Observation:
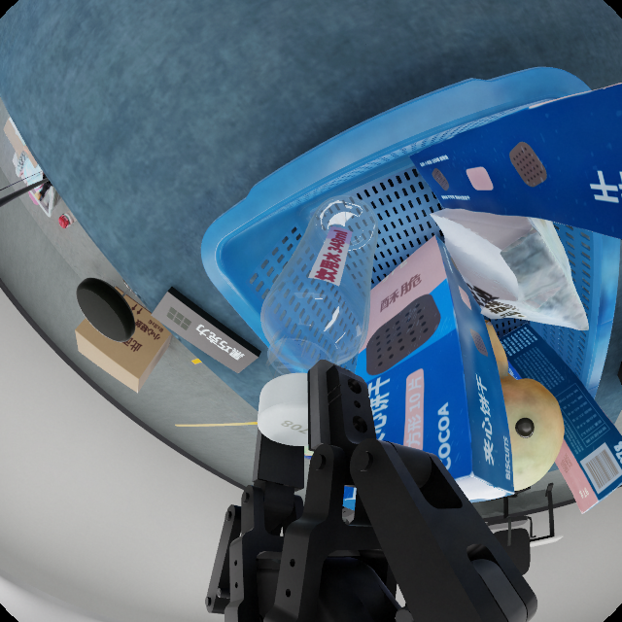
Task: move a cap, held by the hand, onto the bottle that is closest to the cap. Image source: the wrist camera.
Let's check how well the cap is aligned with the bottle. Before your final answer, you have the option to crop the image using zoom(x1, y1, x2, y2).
zoom(260, 320, 400, 460)
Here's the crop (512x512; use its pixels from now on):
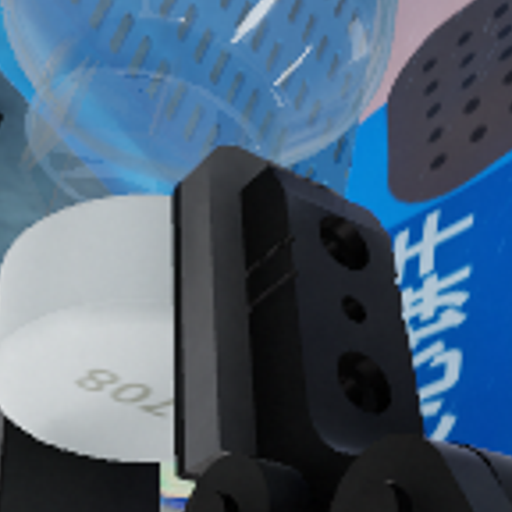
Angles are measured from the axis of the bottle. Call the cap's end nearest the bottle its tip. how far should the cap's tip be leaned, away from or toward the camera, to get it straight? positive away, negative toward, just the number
-6°
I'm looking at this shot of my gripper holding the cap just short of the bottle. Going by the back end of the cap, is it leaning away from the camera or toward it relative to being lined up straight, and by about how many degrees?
Toward the camera, 6°
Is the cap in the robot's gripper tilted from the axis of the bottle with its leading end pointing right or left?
left
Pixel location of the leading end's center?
[148, 281]
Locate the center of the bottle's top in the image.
[131, 204]
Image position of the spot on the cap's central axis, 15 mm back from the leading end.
[148, 388]
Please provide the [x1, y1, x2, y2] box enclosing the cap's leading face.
[0, 187, 294, 357]
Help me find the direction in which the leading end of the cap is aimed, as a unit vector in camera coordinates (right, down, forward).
[-0.02, -0.62, 0.79]
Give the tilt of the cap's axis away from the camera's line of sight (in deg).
55°
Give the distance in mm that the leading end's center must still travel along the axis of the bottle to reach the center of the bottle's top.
10.2 mm
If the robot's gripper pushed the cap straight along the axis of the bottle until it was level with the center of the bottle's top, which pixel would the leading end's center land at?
[168, 215]
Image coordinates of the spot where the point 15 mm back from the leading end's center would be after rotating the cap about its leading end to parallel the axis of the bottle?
[115, 388]
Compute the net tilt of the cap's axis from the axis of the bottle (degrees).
15°
